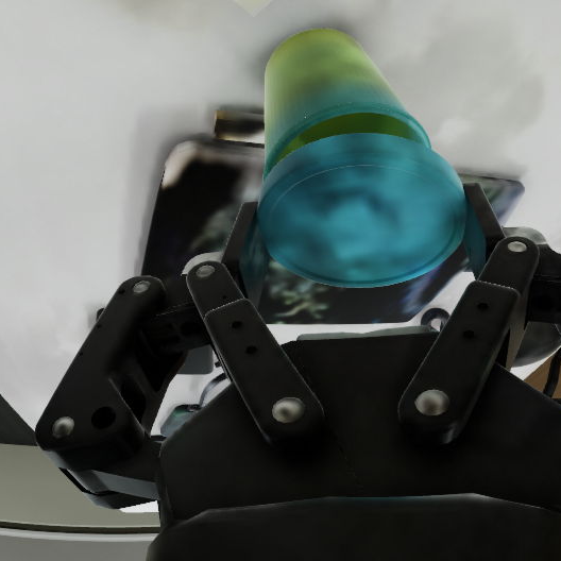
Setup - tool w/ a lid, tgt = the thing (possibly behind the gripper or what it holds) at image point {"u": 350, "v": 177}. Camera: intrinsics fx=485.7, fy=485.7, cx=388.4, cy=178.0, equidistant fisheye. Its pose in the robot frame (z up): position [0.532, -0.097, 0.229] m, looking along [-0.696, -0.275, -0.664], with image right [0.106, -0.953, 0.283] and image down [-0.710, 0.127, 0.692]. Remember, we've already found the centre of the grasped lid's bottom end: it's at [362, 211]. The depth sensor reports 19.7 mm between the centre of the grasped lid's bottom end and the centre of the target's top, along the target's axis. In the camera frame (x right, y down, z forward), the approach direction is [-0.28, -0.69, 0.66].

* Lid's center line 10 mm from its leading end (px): [362, 233]
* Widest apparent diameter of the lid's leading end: 205 px
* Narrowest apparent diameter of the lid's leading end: 135 px
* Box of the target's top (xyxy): [263, 106, 433, 233]
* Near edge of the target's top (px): [329, 111]
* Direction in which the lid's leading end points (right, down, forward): [-0.07, -0.71, 0.70]
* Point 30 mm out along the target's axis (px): [371, 238]
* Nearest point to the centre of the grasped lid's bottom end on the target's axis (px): [363, 215]
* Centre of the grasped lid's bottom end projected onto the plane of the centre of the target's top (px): [349, 172]
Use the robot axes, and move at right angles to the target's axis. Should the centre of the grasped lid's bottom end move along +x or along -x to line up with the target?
-x
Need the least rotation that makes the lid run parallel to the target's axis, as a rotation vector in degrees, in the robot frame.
[13, 1, 0]
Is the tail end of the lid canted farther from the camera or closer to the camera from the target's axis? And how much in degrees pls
Closer, 3 deg
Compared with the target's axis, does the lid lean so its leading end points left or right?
Right
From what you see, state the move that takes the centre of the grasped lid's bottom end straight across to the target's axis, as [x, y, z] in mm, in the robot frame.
[-2.7, -0.7, 0.0]
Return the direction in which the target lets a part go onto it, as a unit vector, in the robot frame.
[0.00, 0.00, -1.00]
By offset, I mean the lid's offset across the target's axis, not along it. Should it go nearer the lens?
No
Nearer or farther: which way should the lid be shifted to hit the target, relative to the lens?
Farther
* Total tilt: 13 deg
